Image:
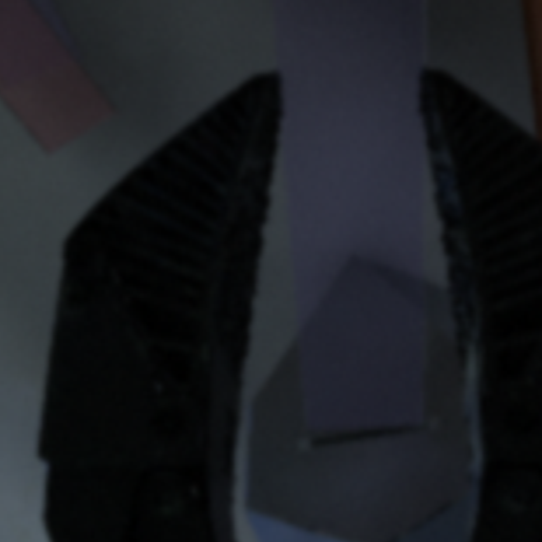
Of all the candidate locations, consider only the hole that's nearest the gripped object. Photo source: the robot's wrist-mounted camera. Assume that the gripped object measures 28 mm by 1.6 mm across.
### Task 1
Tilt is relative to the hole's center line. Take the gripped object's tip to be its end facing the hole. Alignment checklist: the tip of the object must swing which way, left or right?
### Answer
right
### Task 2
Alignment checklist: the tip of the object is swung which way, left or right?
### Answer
left
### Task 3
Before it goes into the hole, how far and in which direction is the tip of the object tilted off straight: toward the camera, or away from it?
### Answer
2° toward the camera
